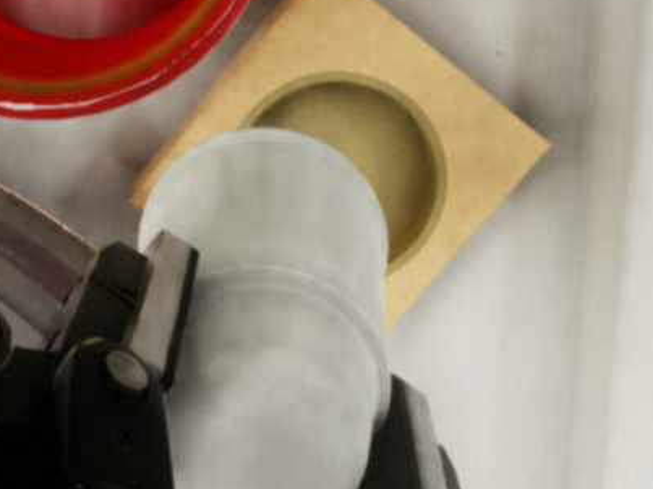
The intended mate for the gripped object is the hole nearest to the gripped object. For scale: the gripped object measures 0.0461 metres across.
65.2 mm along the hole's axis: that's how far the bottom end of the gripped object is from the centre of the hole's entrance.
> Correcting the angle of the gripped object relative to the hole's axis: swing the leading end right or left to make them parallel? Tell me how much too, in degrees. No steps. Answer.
3 degrees left
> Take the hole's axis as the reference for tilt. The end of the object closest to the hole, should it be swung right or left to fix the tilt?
It should be swung left.
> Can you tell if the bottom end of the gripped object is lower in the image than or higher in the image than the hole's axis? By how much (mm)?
4.8 mm higher
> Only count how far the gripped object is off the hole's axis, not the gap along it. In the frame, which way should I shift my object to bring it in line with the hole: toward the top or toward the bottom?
bottom
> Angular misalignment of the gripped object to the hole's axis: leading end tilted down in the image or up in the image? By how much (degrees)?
6 degrees up
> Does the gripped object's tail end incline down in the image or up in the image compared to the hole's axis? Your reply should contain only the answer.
down
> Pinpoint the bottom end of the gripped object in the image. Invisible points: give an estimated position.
x=262, y=243
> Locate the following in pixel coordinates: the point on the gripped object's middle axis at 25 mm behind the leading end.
x=260, y=304
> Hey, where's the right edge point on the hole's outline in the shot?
x=437, y=182
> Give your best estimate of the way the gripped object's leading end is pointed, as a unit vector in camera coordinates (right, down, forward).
[0.07, -0.26, 0.96]
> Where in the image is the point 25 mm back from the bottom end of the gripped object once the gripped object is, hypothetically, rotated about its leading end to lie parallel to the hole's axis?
x=269, y=289
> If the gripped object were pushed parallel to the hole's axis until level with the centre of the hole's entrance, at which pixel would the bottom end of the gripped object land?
x=250, y=162
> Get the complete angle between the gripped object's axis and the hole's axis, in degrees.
7
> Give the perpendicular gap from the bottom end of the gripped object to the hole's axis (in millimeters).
21.3
